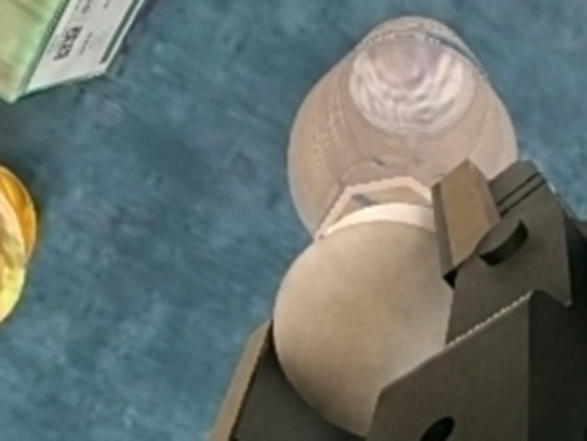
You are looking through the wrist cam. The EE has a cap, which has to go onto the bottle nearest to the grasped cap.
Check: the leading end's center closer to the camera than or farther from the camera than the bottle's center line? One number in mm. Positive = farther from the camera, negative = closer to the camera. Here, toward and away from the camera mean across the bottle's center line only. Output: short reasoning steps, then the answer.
Leading end at (399, 306), bottle at (392, 251)
Gap along the axis ≈ 12.6 mm
Pushed straight on, it lands at (401, 275)
Its miss has a component of 22.9 px farther from the camera
Scale that way ≈ 5.85 px/mm
Offset = 22.9 / 5.85 = 3.9 mm
Final answer: 3.9

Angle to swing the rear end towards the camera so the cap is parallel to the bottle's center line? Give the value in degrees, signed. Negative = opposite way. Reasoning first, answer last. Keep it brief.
Leading end at (399, 306)
10 mm back along its center line: (388, 328)
If it were straight, that would be at (396, 336)
The difference has a component of 7.3 px closer to the camera
At about 6.73 px/mm, that's 7.3 / 6.73 = 1.1 mm
Its rear end leans asin(1.1 / 10) = 6° that way, so its leading end points farther from the camera
Final answer: -6

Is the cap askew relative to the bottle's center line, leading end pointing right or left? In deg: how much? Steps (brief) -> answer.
Leading end at (399, 306)
10 mm back along its center line: (388, 328)
If it were straight, that would be at (396, 336)
The difference has a component of 8.6 px left
At about 7.47 px/mm, that's 8.6 / 7.47 = 1.2 mm
Its rear end leans asin(1.2 / 10) = 7° that way, so its leading end points right
Final answer: Right, 7°

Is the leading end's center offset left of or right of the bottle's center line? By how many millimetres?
Right, 1.9 mm
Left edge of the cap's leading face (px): (298, 293)
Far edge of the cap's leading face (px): (388, 400)
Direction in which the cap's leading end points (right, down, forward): [0.11, -0.31, 0.94]
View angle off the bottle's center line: 20°
